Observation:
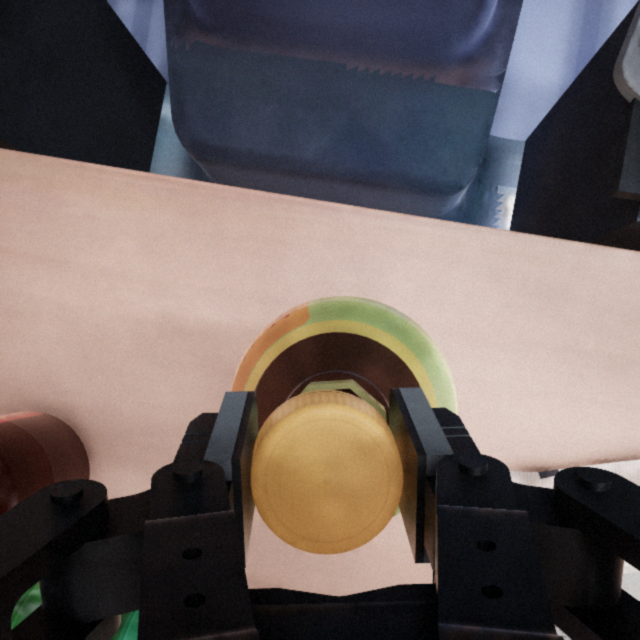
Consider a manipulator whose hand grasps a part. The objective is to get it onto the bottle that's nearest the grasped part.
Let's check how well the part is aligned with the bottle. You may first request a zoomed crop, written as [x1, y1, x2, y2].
[200, 340, 480, 620]
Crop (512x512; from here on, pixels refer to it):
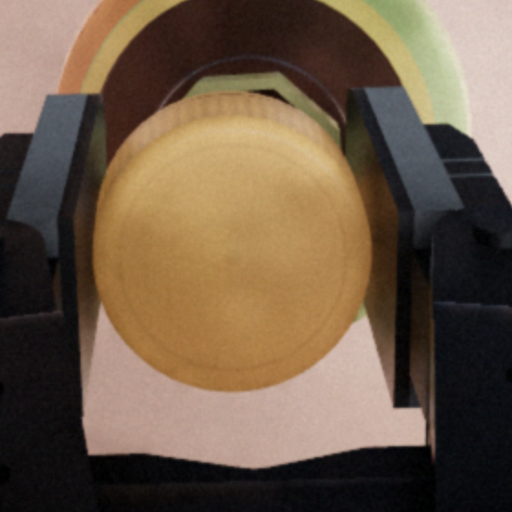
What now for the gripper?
Swing the part's back end 5° left and 4° up in the image, pivoting on its leading end. Move the part 1.7 mm right and 4.4 mm up in the image. Then guide it straight on.
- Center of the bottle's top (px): (244, 178)
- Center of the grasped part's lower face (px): (228, 220)
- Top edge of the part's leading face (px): (229, 89)
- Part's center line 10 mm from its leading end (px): (231, 242)
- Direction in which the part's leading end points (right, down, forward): [-0.02, -0.04, 1.00]
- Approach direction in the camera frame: [0.06, 0.04, 1.00]
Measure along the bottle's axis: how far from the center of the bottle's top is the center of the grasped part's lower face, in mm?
Can't tell exactly when looking along the axis: about 0 to 14 mm. A look from the side would help.
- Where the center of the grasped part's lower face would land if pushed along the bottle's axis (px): (231, 213)
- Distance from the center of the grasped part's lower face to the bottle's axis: 4.7 mm
